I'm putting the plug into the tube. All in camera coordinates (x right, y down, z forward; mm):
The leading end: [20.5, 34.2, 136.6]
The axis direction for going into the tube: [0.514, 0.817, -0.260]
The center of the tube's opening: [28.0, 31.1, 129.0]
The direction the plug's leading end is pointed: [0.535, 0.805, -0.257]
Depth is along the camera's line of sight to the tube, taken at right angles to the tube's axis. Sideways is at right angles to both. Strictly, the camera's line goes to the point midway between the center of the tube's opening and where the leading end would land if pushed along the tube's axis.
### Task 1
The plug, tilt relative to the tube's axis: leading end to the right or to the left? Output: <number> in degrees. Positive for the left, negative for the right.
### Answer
-1
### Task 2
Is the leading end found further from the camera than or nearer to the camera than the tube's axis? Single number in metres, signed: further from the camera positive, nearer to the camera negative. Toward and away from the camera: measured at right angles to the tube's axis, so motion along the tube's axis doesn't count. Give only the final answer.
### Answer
+0.007
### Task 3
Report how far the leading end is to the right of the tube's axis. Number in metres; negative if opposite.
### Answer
-0.008
